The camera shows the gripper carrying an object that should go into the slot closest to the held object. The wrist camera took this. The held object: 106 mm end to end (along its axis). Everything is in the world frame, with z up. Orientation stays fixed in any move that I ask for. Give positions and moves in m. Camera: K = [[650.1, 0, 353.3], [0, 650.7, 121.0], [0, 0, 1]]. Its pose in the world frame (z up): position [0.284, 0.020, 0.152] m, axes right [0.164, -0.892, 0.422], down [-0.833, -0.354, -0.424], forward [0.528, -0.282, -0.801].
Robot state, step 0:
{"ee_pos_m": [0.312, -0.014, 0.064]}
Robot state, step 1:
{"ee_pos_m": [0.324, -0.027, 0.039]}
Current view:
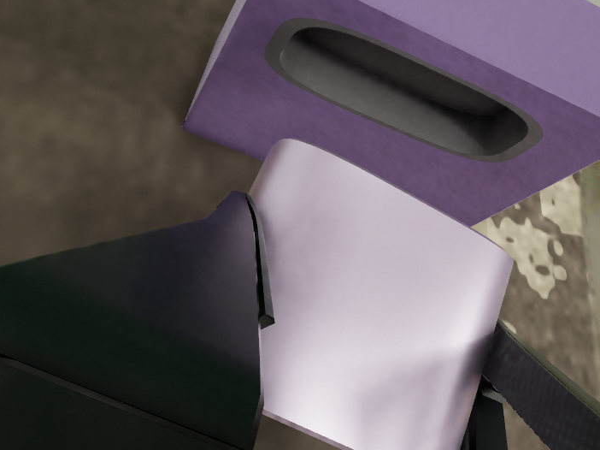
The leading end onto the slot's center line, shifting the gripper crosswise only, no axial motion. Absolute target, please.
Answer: [0.324, -0.025, 0.040]
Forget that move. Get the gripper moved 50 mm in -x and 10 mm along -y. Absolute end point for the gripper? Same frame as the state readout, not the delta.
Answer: [0.274, -0.037, 0.039]
